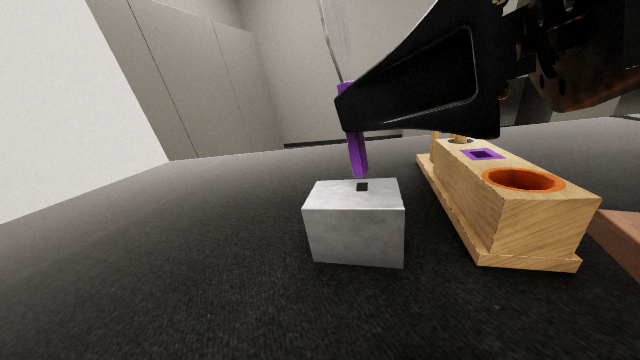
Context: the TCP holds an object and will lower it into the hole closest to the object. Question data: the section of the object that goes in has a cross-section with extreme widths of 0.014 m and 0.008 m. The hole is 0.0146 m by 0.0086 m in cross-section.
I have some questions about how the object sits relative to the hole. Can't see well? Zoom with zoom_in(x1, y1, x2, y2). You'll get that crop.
zoom_in(300, 110, 400, 210)
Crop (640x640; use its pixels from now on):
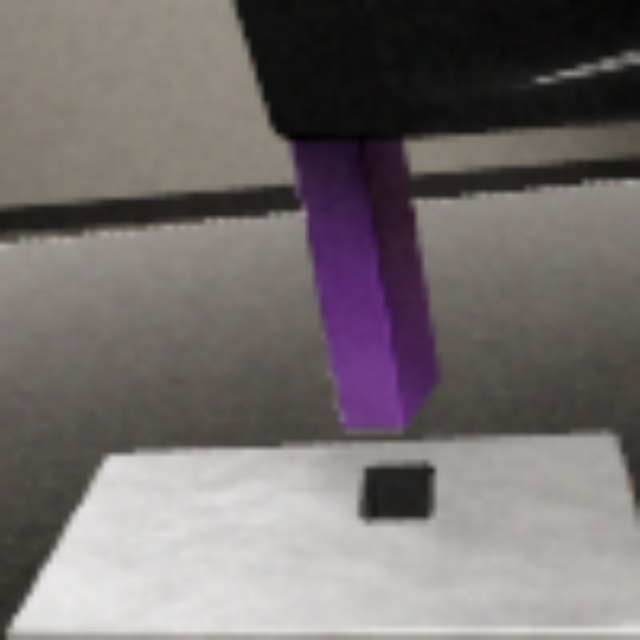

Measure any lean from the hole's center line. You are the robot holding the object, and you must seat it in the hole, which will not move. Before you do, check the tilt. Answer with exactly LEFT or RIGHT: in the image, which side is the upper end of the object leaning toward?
LEFT

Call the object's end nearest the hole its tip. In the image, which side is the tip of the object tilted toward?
Right

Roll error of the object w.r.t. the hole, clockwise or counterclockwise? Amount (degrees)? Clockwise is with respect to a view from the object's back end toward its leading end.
Clockwise, 15 degrees

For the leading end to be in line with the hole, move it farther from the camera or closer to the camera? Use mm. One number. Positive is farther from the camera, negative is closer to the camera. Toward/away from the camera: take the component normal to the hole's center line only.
-0.2

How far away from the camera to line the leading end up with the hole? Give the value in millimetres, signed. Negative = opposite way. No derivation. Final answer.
-0.2

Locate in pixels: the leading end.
[392, 408]

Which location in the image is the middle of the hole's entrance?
[396, 491]

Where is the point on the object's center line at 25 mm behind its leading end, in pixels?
[357, 196]

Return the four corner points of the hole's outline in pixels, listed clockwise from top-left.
[363, 465], [434, 462], [432, 520], [355, 522]

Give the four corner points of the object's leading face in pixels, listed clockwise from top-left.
[378, 385], [443, 383], [408, 433], [339, 434]

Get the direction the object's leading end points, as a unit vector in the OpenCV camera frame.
[0.23, 0.90, 0.36]

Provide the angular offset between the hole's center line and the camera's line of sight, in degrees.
62 degrees

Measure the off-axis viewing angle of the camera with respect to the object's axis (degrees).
68 degrees

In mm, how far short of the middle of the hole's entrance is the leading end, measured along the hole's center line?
10.8 mm

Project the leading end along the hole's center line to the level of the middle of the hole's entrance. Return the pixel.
[399, 490]
